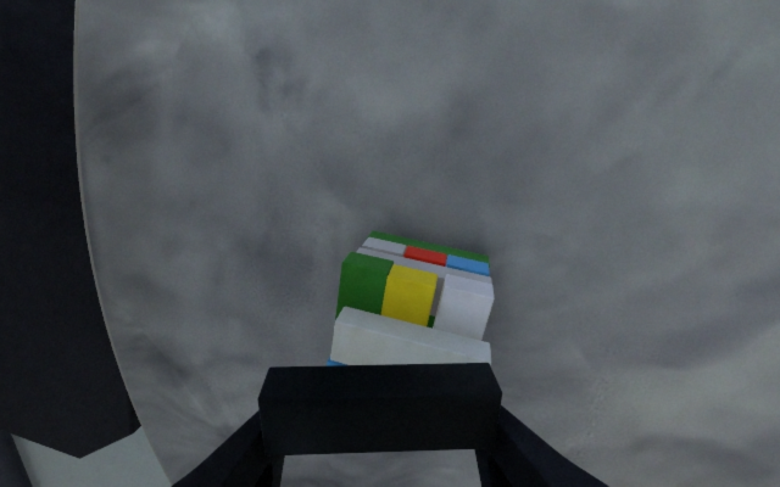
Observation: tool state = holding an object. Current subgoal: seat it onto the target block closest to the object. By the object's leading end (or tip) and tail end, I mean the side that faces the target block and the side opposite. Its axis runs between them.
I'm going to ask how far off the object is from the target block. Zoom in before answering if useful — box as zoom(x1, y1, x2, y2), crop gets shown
zoom(240, 147, 580, 487)
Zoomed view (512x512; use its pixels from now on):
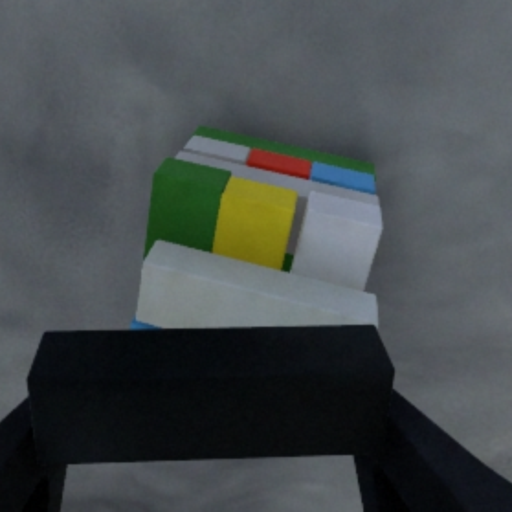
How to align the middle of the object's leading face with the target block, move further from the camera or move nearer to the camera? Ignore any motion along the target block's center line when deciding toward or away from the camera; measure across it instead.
Nearer
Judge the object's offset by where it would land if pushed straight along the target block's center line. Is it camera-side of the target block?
No.
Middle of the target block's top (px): (252, 232)
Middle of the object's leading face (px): (211, 367)
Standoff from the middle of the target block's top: 40.1 mm
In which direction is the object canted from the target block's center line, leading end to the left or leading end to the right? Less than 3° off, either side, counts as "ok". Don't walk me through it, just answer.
Left
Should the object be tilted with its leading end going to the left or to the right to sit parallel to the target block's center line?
Right
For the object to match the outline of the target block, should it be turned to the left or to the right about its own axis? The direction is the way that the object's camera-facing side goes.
Right
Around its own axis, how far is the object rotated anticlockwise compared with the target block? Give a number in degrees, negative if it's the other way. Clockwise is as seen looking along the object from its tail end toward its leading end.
8
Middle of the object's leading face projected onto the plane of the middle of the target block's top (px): (249, 241)
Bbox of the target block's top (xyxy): [210, 192, 296, 271]
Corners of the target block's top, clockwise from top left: (220, 192), (296, 209), (282, 271), (210, 253)
